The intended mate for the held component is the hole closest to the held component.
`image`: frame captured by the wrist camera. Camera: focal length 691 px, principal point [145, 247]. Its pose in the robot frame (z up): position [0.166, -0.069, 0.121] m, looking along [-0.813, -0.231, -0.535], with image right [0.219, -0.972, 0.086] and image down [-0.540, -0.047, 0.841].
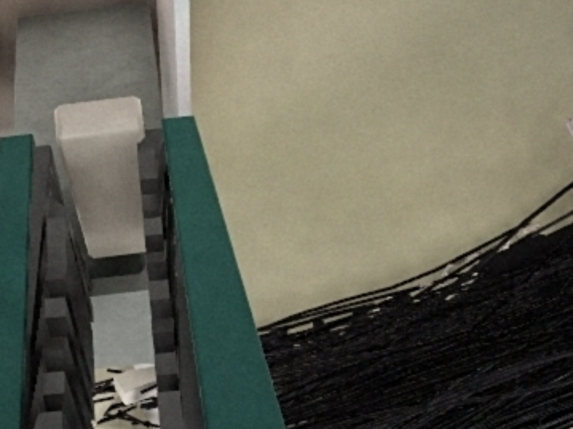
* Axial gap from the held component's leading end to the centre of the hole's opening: 1.1 mm

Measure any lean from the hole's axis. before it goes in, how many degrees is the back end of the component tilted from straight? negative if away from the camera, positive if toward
+5°

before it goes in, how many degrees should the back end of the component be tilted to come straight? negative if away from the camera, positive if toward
-5°

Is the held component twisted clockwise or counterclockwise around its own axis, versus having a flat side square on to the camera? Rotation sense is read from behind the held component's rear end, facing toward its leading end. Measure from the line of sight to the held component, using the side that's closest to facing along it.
Clockwise

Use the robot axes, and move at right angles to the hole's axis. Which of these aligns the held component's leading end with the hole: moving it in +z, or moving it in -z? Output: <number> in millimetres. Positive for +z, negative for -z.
+2.2
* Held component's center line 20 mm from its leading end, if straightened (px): [104, 161]

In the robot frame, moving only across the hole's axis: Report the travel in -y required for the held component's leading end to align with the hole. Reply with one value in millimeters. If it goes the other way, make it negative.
-2.5
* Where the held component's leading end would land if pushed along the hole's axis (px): [122, 244]

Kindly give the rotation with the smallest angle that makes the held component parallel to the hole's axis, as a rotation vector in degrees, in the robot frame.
[-2, 5, 1]
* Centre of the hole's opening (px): [106, 258]
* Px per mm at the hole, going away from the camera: 5.3
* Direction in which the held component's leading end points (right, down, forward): [0.05, 0.45, 0.89]

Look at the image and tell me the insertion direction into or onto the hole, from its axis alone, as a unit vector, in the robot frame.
[-0.95, -0.30, 0.00]
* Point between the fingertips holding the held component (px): [108, 200]

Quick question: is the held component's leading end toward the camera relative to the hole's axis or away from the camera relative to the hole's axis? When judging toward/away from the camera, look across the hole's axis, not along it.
Away
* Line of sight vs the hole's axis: 32 deg
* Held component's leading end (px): [121, 241]
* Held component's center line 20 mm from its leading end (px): [108, 172]
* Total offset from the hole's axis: 3.4 mm
